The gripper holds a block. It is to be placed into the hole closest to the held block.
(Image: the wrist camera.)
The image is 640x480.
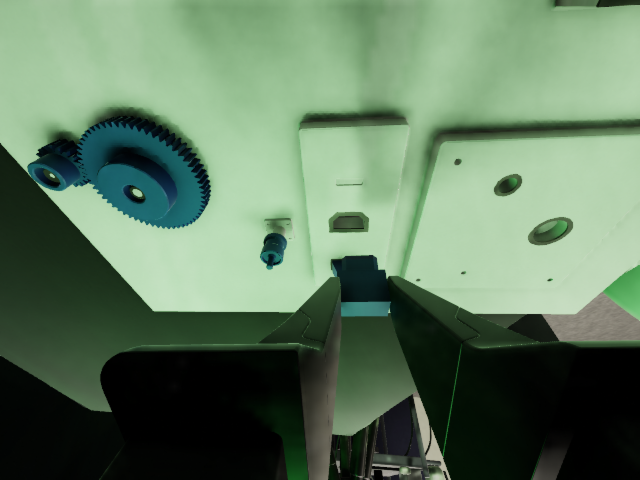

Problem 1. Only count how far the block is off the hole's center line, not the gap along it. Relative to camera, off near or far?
Near
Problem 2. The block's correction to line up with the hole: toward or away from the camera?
Away
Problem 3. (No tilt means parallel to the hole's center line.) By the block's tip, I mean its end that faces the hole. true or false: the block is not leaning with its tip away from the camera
true
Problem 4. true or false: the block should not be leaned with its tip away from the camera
false
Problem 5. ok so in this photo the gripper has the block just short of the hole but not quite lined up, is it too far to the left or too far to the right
too far to the right
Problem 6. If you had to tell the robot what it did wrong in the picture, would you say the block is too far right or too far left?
I'd say it's too far right.
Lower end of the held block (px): (359, 260)
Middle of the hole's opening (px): (348, 222)
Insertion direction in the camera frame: [0.04, -0.68, 0.74]
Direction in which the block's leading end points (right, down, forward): [0.04, -0.72, 0.70]
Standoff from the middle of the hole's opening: 33.2 mm
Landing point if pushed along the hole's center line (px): (354, 218)
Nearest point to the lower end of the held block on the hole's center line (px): (351, 264)
